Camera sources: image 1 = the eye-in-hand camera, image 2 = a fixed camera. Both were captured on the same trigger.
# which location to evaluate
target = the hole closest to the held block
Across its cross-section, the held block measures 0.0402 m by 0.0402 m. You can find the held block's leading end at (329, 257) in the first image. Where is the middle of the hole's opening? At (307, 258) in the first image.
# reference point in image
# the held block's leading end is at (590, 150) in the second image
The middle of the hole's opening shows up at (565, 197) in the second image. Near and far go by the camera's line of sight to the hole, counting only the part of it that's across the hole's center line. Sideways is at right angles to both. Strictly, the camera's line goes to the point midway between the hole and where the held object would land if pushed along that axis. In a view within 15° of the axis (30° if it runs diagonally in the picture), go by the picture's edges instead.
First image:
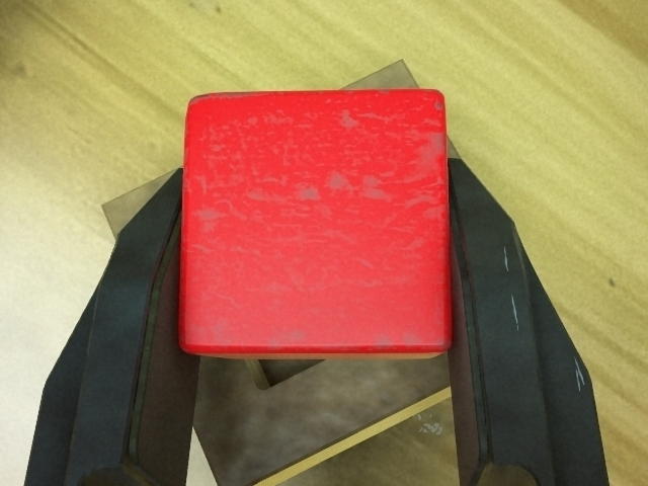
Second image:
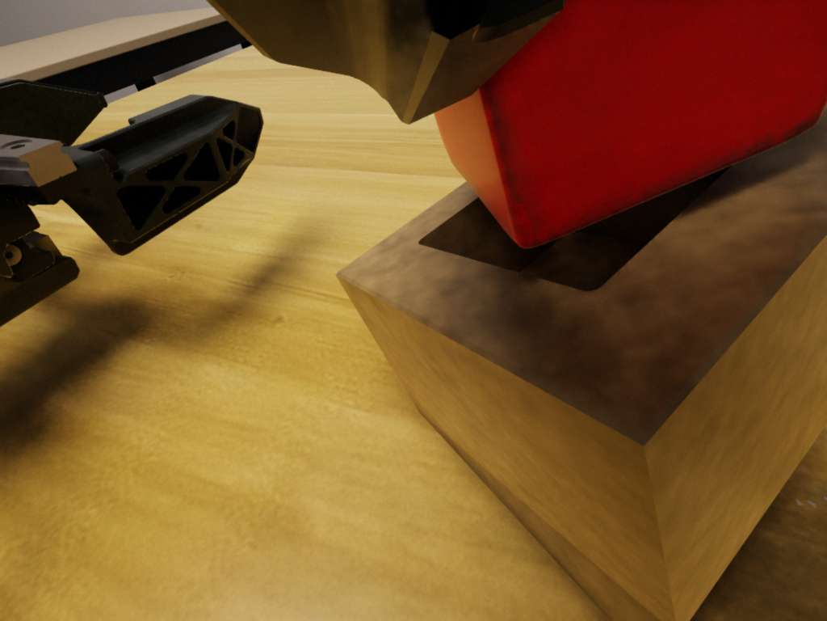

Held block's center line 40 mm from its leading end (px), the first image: (313, 216)
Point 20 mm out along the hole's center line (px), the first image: (295, 231)
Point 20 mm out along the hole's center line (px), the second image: (538, 79)
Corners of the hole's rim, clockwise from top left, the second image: (415, 243), (549, 145), (763, 136), (593, 293)
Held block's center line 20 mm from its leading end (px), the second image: (577, 11)
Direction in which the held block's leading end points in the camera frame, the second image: [0.35, 0.71, 0.61]
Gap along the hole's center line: 6.6 mm
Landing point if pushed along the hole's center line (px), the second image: (597, 186)
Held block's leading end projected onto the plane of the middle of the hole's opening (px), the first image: (332, 265)
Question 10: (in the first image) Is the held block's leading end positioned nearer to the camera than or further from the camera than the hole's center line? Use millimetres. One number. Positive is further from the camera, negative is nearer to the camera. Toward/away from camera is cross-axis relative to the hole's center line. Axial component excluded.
-3.4
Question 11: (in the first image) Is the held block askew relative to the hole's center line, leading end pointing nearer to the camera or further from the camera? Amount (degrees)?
Further, 6°
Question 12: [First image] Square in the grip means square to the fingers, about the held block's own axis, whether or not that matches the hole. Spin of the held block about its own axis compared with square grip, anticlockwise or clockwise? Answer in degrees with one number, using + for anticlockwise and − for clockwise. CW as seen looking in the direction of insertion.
-1
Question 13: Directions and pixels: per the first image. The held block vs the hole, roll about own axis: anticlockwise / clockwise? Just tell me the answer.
Clockwise
